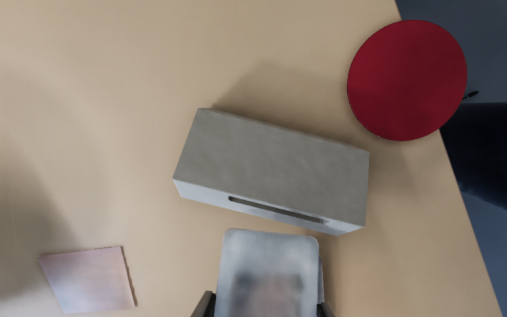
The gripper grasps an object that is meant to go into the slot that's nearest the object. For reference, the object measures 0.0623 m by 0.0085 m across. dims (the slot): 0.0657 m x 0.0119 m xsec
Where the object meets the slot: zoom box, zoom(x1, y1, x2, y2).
zoom(180, 117, 380, 317)
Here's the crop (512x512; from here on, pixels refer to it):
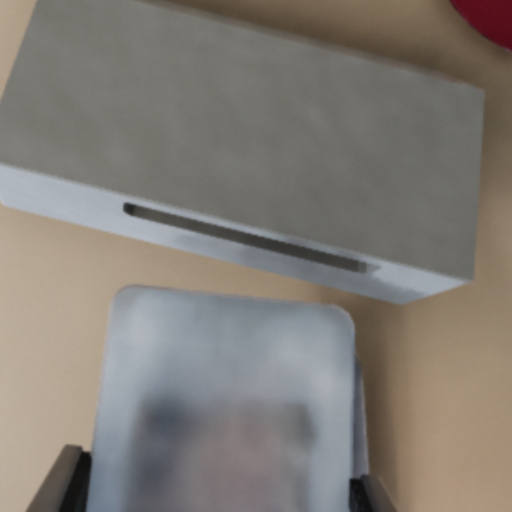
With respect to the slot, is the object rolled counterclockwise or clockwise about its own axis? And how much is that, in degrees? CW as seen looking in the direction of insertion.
5° counterclockwise
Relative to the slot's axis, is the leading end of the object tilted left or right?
Left
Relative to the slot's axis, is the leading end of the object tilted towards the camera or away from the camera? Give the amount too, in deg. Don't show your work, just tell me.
5° towards
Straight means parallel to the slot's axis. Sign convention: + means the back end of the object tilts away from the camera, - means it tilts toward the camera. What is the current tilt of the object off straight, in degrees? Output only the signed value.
+5
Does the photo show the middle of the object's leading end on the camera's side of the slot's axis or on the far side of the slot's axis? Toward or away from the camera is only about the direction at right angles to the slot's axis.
Far side
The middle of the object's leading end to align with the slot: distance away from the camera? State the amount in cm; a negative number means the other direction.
-1.13
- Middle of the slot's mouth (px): [249, 239]
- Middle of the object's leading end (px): [233, 295]
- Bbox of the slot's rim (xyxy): [122, 201, 383, 275]
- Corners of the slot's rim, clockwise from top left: [123, 201], [383, 267], [367, 275], [122, 213]
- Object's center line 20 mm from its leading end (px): [226, 377]
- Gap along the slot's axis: 1.24 cm
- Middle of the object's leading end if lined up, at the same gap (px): [240, 288]
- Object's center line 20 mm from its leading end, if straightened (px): [217, 375]
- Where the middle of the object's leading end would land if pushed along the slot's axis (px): [241, 248]
